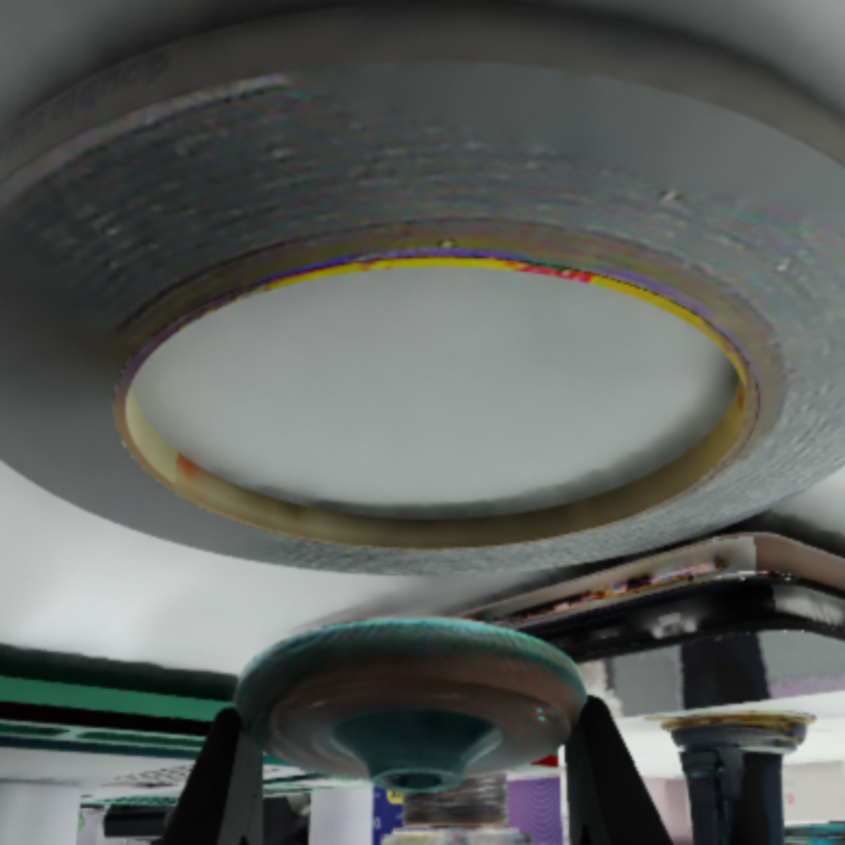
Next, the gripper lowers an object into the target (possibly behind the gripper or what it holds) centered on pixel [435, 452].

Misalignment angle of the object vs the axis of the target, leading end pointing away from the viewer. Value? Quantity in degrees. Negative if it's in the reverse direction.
11

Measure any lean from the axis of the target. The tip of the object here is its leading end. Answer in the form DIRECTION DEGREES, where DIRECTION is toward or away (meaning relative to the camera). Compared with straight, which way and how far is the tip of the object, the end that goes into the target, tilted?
away 11

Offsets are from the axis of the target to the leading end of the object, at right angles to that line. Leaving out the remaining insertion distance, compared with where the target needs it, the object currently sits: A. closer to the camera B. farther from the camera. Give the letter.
B

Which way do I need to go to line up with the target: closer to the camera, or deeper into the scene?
Closer to the camera.

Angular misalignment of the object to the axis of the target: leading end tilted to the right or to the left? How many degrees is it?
0 deg

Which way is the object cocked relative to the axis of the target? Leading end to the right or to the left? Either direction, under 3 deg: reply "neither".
neither
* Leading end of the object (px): (410, 676)
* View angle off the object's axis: 68 deg
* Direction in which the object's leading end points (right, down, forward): [-0.01, -0.87, 0.49]
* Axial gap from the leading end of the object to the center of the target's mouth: 29.6 mm
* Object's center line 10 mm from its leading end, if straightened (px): (410, 756)
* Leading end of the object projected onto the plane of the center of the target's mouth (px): (410, 465)
